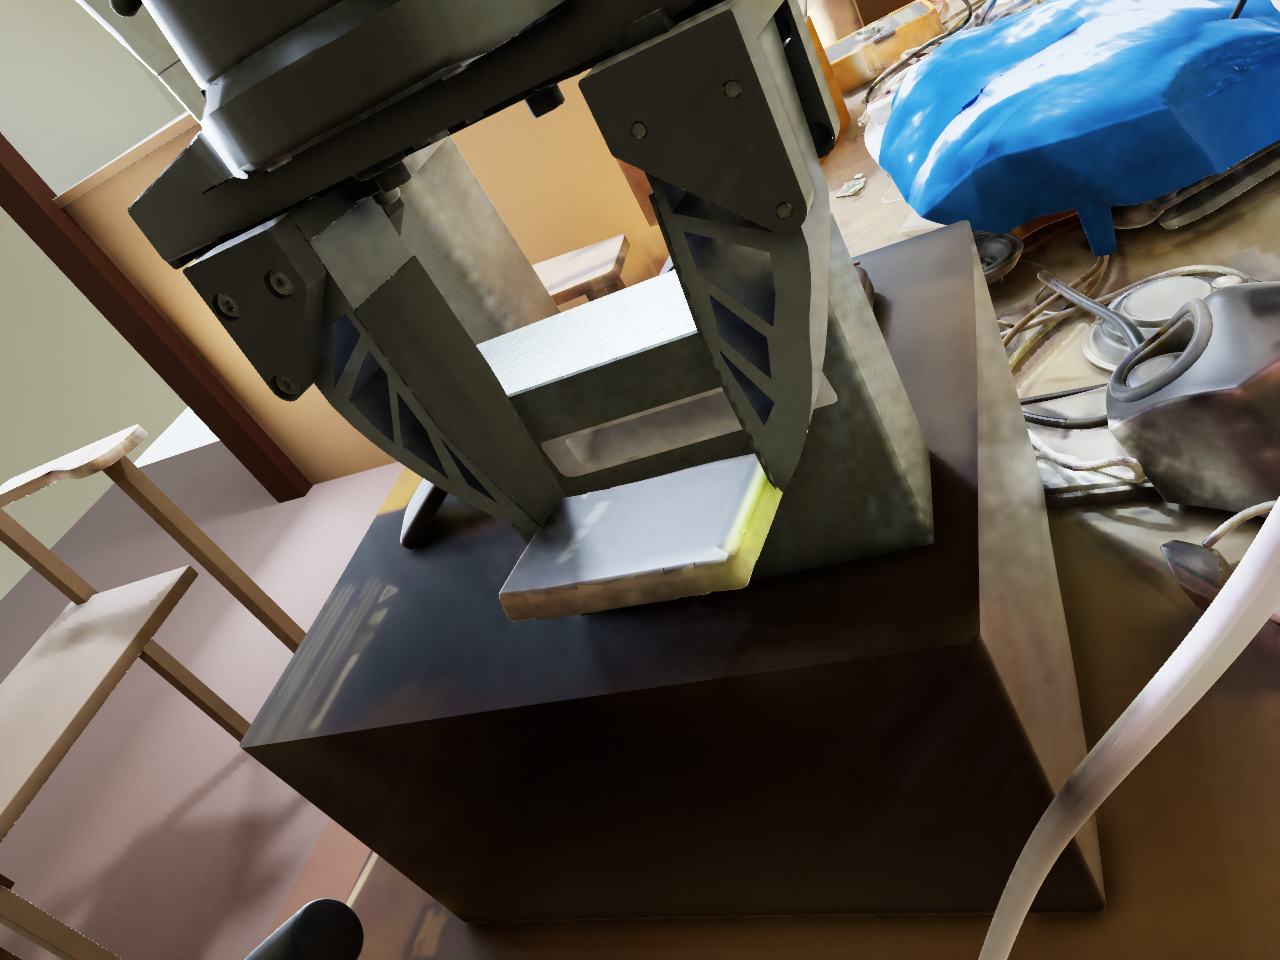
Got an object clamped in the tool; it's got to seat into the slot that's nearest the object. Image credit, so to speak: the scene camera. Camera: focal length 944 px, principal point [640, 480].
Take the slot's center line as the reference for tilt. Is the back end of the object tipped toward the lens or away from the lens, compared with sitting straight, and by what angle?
Toward the lens, 5°

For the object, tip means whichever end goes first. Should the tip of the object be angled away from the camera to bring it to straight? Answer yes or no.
no

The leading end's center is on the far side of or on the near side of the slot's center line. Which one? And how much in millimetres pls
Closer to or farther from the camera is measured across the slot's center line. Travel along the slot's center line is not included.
0.1 mm to the far side

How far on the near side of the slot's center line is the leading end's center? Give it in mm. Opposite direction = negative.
-0.1

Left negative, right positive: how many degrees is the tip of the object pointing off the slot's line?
5°

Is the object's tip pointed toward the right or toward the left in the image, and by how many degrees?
Toward the right, 5°

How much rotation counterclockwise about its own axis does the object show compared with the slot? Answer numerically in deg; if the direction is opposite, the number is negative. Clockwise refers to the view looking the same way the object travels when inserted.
-1

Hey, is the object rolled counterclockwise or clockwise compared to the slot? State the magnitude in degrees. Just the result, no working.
1 degree clockwise

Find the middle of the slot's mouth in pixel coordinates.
[680, 423]

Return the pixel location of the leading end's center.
[665, 483]

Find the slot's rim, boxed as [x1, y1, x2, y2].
[563, 370, 808, 470]

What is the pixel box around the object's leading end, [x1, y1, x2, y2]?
[561, 448, 766, 515]

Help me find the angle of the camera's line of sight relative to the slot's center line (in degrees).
39

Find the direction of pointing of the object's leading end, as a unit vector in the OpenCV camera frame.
[0.26, -0.56, 0.79]

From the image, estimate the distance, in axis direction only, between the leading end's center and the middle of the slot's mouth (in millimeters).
22.0

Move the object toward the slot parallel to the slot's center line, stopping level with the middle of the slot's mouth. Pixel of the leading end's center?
[681, 424]
